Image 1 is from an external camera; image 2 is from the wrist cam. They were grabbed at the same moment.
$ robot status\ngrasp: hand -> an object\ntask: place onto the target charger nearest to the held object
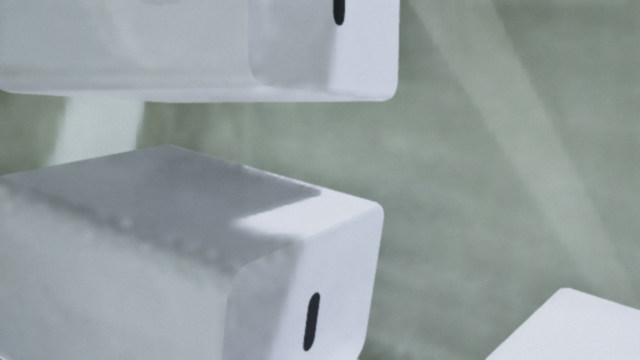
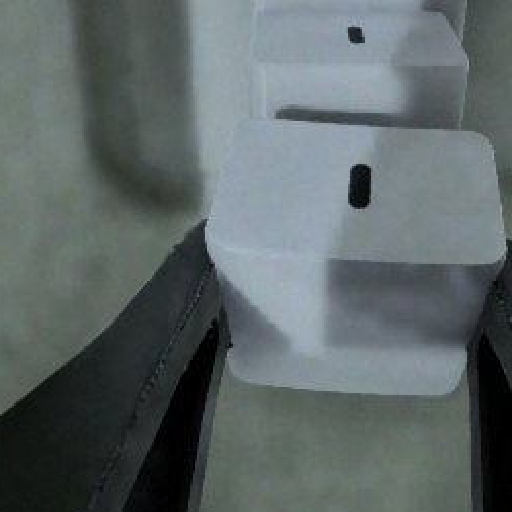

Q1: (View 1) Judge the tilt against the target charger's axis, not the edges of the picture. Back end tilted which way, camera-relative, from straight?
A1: Away from the camera.

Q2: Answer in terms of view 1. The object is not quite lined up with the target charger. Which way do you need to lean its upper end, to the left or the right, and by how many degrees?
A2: To the right, 4.5°

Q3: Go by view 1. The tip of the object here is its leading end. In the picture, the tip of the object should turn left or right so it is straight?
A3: left

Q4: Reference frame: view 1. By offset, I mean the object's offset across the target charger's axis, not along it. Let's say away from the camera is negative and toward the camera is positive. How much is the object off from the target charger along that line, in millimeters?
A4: -1.2 mm
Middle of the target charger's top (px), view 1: (195, 189)
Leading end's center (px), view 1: (204, 97)
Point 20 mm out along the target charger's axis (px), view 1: (207, 48)
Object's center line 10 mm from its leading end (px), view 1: (204, 24)
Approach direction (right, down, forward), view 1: [-0.12, 0.96, 0.26]
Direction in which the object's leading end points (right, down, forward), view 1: [-0.01, 1.00, 0.06]
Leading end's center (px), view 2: (356, 210)
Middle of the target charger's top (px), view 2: (356, 164)
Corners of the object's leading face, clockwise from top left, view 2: (240, 112), (486, 128), (448, 280), (254, 267)
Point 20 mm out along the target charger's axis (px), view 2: (366, 233)
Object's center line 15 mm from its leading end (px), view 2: (351, 280)
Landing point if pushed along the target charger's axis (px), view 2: (350, 167)
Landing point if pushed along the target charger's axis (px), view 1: (196, 187)

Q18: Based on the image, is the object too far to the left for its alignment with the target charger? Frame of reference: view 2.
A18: Yes

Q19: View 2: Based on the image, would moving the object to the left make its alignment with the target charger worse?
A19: Yes
